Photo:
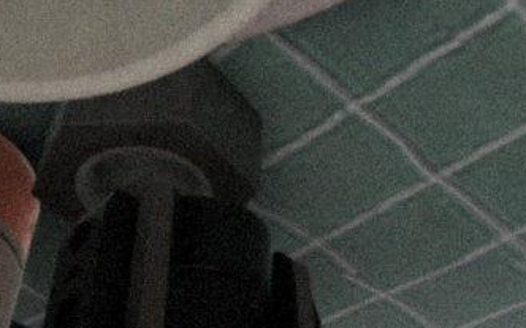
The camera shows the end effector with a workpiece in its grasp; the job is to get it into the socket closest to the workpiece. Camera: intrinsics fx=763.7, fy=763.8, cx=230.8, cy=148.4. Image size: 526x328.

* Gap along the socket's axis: 27.3 mm
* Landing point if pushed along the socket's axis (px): (208, 145)
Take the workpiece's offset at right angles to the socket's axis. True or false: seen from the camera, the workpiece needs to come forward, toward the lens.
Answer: False
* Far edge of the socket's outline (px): (141, 229)
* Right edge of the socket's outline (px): (205, 200)
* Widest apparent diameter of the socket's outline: 124 px
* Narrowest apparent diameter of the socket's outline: 77 px
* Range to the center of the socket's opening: 19.6 cm
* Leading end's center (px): (200, 240)
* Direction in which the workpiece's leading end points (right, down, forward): [0.05, -0.74, 0.67]
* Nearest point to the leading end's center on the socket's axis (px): (129, 284)
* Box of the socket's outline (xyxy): [82, 151, 205, 229]
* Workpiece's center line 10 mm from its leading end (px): (196, 280)
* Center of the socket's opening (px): (143, 192)
